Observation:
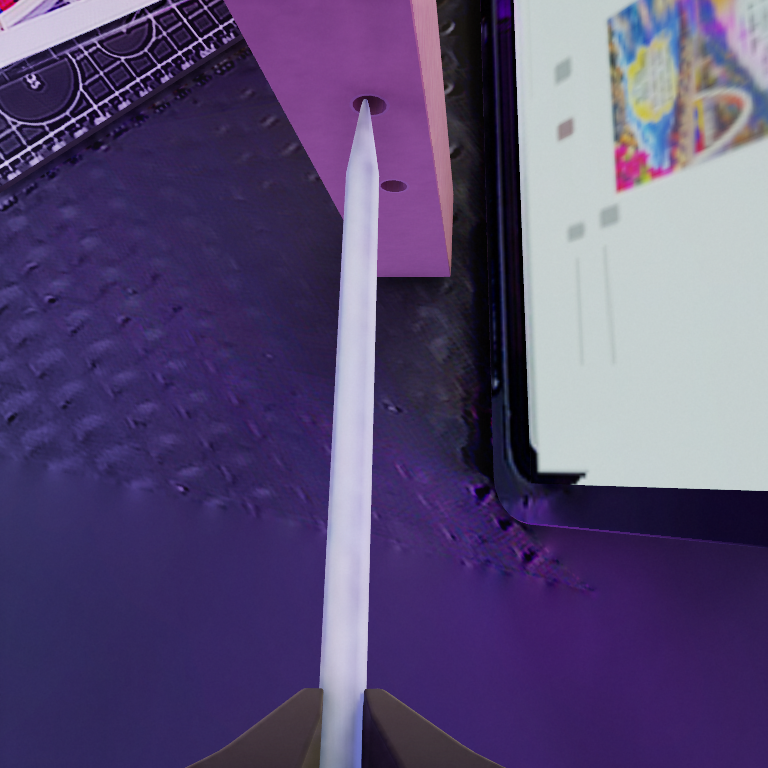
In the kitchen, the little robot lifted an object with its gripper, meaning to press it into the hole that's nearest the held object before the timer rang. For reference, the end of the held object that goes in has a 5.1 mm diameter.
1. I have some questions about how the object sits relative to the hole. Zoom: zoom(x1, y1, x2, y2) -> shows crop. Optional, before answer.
zoom(280, 20, 520, 260)
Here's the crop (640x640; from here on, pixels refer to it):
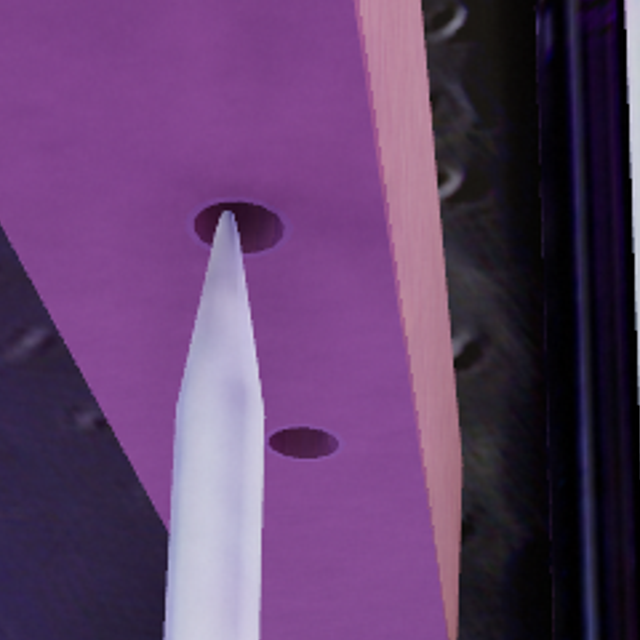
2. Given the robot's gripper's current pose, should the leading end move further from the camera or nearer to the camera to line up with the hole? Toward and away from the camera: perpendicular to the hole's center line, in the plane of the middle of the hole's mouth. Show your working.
Leading end at [227, 215], hole at [238, 228]
Gap along the axis ≈ 1.8 mm
Pushed straight in, it lands at [228, 192]
Its miss has a component of 35.1 px nearer to the camera
Scale that way ≈ 7.52 px/mm
Offset = 35.1 / 7.52 = 4.7 mm
=> Further
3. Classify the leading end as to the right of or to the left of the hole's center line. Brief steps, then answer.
Leading end at [227, 215], hole at [238, 228]
Gap along the axis ≈ 1.8 mm
Pushed straight in, it lands at [228, 192]
Its miss has a component of 11.9 px to the left
Scale that way ≈ 13.15 px/mm
Offset = 11.9 / 13.15 = 0.9 mm
=> Left
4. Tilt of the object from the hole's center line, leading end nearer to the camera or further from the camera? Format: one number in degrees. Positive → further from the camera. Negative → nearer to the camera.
15
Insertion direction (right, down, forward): [0.04, -0.99, 0.12]
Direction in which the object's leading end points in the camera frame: [0.02, -0.93, 0.38]
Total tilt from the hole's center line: 15 degrees
